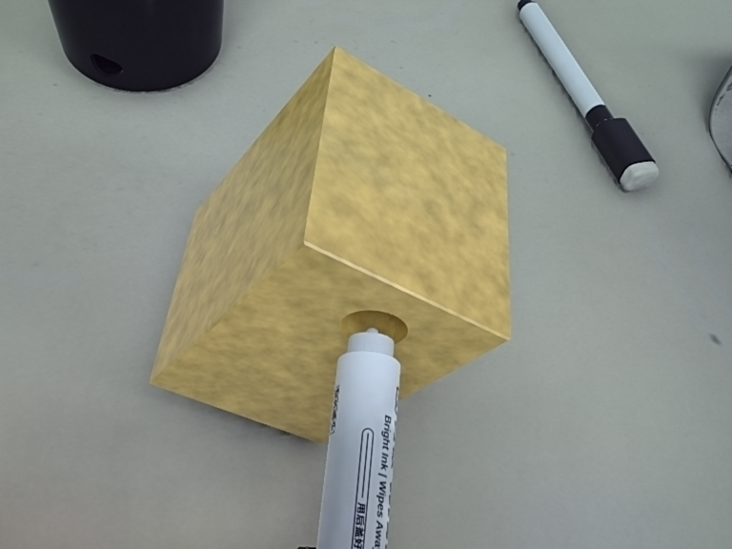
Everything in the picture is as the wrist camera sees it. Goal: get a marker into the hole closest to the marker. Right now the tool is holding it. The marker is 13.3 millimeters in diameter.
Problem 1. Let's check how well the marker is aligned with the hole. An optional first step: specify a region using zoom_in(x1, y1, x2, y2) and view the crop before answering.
zoom_in(180, 199, 530, 549)
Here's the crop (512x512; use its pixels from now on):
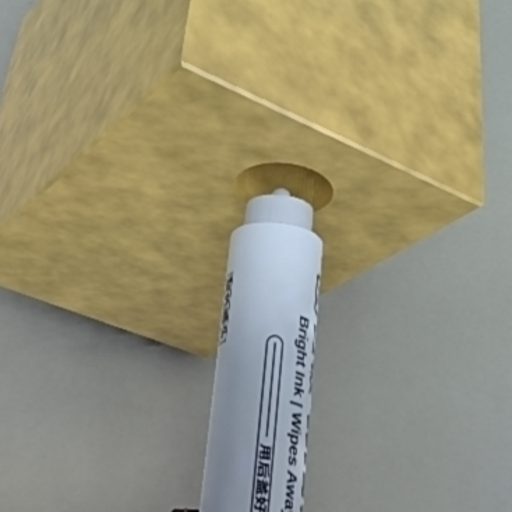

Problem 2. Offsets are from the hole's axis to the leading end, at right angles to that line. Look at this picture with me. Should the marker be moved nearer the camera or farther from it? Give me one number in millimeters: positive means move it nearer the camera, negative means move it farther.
-4.2 mm

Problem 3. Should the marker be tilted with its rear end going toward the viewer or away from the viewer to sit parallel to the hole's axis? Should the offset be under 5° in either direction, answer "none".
Toward

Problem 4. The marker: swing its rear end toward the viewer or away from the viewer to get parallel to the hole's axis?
Toward

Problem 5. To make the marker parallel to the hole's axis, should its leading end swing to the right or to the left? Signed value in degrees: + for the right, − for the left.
0

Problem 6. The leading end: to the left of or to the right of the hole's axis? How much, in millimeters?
Left, 0.2 mm

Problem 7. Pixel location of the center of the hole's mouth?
[283, 190]

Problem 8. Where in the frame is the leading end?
[281, 188]

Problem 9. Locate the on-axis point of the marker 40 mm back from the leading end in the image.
[255, 463]

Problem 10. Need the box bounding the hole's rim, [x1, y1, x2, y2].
[233, 162, 333, 215]

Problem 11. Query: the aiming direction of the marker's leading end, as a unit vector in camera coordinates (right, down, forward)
[0.09, -0.88, 0.47]

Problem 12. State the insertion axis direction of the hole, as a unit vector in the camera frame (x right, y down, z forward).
[0.08, -0.81, 0.58]

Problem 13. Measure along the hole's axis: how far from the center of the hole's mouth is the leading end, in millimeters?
2.4 mm

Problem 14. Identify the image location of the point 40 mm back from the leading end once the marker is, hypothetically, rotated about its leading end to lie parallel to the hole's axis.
[257, 453]

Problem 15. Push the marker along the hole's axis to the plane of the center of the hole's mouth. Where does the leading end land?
[282, 175]

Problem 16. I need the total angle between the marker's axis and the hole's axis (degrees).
7°
